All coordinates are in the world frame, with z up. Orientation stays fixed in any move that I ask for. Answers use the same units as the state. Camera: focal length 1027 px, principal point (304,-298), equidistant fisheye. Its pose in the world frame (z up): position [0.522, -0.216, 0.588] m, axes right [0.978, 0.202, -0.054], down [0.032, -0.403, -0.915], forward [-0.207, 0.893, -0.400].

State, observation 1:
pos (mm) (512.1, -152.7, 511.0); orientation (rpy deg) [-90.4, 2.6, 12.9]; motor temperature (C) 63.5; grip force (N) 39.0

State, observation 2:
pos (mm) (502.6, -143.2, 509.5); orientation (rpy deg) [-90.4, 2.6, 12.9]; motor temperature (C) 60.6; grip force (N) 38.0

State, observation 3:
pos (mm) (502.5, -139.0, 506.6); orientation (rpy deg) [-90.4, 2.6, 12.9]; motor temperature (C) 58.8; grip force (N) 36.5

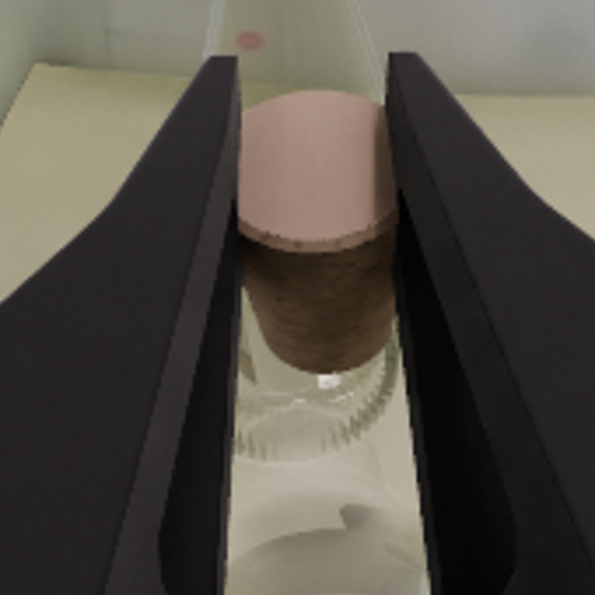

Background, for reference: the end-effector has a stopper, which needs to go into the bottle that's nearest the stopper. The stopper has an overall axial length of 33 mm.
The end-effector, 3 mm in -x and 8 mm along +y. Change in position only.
(-3.0, 8.0, 0.0)
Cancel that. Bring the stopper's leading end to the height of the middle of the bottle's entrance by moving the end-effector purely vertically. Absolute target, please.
(502.5, -139.0, 504.0)
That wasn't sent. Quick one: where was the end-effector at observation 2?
(502.6, -143.2, 509.5)
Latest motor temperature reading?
58.8 C
